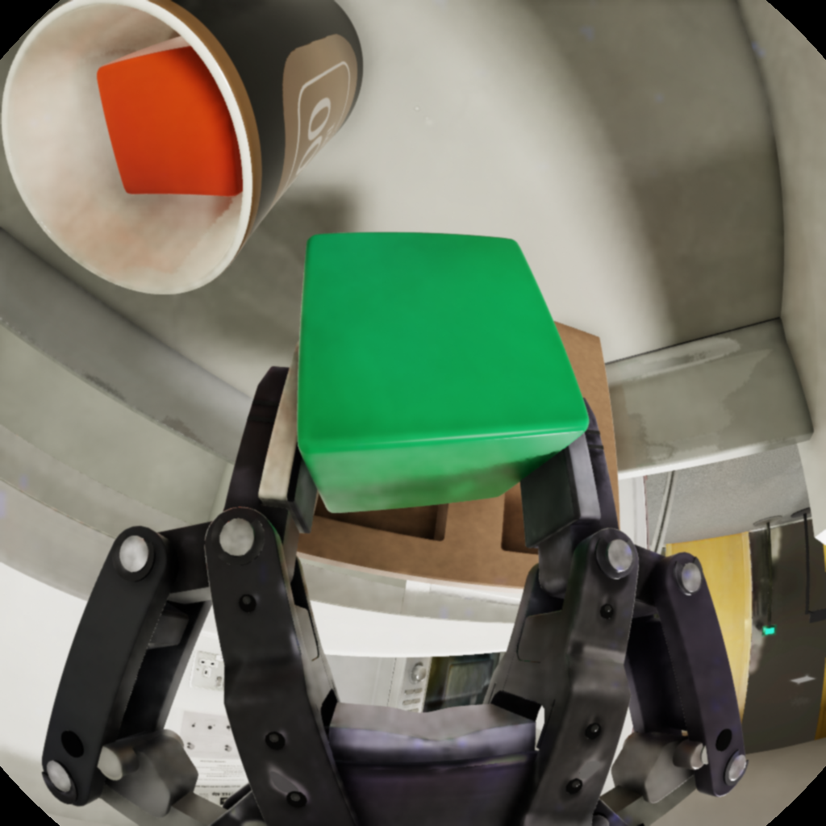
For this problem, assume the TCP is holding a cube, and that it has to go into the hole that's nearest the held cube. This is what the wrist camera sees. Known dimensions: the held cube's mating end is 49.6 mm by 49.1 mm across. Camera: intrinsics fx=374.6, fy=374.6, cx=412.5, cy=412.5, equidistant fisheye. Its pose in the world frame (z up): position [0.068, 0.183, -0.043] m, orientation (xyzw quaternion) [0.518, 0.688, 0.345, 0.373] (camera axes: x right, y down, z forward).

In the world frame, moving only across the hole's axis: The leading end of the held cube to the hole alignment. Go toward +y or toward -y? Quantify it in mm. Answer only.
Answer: -y, 0.6 mm
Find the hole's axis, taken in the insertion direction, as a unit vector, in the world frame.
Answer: [1.00, 0.00, 0.00]
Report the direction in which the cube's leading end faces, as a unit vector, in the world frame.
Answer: [1.00, 0.06, -0.04]
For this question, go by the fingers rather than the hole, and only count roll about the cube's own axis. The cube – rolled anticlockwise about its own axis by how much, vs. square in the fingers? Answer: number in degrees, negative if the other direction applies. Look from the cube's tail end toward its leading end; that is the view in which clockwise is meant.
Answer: 10
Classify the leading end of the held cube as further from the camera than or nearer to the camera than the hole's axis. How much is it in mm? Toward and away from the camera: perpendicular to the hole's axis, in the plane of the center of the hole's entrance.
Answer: nearer, 0.1 mm
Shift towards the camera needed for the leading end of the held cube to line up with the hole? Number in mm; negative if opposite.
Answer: -0.1
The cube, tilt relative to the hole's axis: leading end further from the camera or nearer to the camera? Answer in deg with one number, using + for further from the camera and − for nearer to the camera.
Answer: 3
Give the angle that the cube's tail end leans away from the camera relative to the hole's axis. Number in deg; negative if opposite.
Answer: -3
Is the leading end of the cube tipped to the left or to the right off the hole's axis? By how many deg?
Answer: right, 3°
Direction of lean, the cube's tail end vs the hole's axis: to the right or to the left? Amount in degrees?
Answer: left, 3°
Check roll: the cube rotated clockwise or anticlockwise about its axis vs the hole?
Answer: anticlockwise
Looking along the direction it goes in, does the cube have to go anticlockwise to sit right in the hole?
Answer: No
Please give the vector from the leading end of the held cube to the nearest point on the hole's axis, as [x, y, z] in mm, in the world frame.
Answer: [0.0, -0.6, -0.2]
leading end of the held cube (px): (406, 424)
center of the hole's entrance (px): (388, 464)
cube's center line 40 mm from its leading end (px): (427, 343)
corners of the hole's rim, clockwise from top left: (340, 394), (458, 421), (443, 541), (308, 513)
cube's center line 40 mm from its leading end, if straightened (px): (439, 340)
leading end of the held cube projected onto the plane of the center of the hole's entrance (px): (390, 465)
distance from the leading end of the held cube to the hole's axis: 0.6 mm
